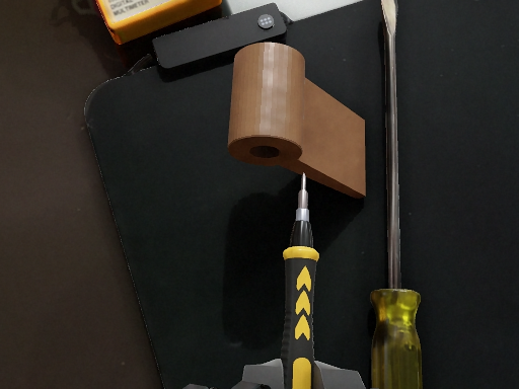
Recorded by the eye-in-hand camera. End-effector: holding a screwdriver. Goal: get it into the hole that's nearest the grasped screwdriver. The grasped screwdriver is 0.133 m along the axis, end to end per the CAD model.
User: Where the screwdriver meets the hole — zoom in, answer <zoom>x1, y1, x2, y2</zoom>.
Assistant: <zoom>200, 90, 400, 290</zoom>
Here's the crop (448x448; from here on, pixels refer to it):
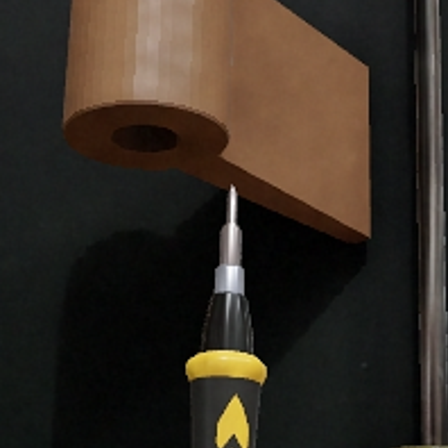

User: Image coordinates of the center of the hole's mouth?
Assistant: [145, 138]

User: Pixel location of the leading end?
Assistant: [232, 185]

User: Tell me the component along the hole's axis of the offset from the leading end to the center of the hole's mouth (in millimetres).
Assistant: 10.1 mm

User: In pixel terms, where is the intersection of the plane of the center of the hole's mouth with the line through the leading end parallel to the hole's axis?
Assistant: [234, 137]

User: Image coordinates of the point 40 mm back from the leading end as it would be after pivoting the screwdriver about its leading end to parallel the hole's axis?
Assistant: [227, 392]

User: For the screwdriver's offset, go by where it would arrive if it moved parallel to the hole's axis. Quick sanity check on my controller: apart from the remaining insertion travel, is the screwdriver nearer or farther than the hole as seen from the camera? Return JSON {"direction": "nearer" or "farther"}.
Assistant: {"direction": "nearer"}

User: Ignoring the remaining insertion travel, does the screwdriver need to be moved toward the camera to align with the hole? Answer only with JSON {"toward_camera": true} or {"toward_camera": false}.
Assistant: {"toward_camera": false}

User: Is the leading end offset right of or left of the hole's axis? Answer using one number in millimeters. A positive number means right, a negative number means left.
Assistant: 17.2

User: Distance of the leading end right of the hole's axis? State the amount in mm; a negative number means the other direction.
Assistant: 17.2

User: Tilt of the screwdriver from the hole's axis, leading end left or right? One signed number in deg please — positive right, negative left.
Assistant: 0.4

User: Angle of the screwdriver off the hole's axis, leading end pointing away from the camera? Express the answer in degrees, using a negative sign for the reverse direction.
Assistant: -1.0

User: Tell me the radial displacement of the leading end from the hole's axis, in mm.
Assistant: 17.4 mm
